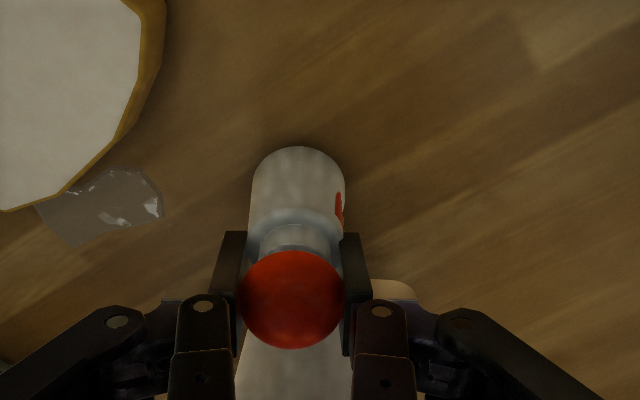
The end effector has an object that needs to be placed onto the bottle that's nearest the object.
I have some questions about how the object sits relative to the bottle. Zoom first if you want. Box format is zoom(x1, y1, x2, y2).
zoom(220, 200, 380, 360)
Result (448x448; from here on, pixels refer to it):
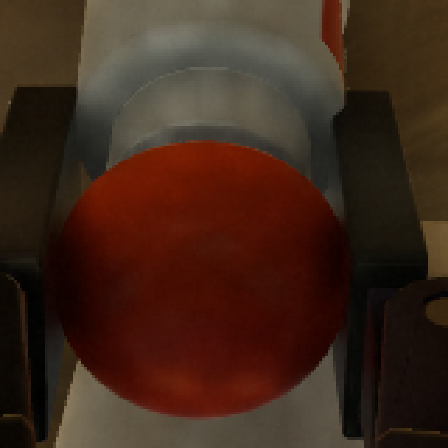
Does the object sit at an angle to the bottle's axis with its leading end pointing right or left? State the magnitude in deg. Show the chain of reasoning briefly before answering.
Leading end at (202, 263)
10 mm back along its center line: (201, 323)
If it were straight, that would be at (198, 334)
The difference has a component of 2.3 px right
At about 10.35 px/mm, that's 2.3 / 10.35 = 0.2 mm
Its tail end leans asin(0.2 / 10) = 1° that way, so its leading end points left
Answer: 1° left
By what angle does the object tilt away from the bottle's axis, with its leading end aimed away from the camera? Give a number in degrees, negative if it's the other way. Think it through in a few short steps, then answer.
Leading end at (202, 263)
10 mm back along its center line: (201, 323)
If it were straight, that would be at (198, 334)
The difference has a component of 9.9 px towards the camera
At about 7.48 px/mm, that's 9.9 / 7.48 = 1.3 mm
Its tail end leans asin(1.3 / 10) = 7° that way, so its leading end points away from the camera
Answer: 7
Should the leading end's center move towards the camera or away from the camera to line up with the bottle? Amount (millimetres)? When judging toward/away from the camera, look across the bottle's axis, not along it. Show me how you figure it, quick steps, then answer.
Leading end at (202, 263), bottle at (207, 207)
Gap along the axis ≈ 6.0 mm
Pushed straight on, it lands at (204, 224)
Its miss has a component of 17.4 px away from the camera
Scale that way ≈ 7.23 px/mm
Offset = 17.4 / 7.23 = 2.4 mm
Answer: 2.4 mm towards
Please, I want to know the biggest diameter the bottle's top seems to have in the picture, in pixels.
210
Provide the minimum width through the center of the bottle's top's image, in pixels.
159
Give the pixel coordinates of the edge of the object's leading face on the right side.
(346, 267)
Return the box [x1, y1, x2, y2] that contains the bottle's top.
[102, 123, 312, 284]
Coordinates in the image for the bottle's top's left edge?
(101, 202)
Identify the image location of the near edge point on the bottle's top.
(212, 122)
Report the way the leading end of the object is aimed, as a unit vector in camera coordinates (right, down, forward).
[-0.04, -0.42, 0.91]
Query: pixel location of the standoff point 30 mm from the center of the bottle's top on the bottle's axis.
(195, 430)
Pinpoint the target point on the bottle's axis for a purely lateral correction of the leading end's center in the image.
(205, 245)
